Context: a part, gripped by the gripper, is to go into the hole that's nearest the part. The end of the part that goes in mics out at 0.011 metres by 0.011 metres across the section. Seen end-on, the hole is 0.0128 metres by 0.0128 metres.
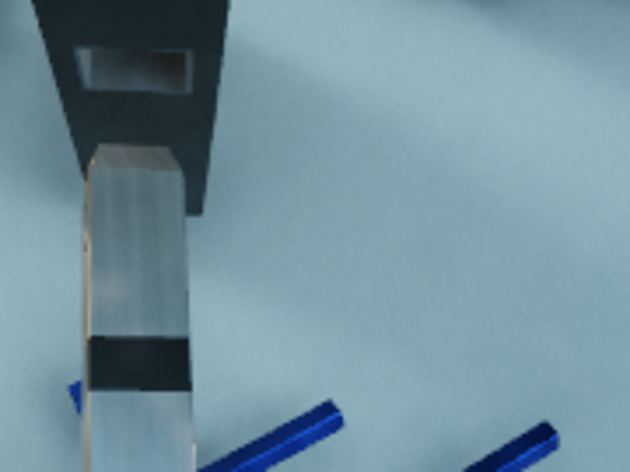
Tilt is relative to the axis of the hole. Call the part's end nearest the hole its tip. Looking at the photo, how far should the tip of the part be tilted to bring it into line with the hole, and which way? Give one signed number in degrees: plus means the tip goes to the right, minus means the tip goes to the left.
4°
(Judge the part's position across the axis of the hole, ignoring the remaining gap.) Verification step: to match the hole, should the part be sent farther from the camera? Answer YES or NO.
NO
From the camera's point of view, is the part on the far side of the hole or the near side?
The far side
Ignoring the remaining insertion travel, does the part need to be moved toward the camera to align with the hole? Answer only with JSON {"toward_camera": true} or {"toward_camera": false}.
{"toward_camera": true}
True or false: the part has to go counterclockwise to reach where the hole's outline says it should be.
True.
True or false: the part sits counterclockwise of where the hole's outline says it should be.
False.
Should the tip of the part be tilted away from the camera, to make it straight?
No
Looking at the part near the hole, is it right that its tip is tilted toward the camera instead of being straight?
No
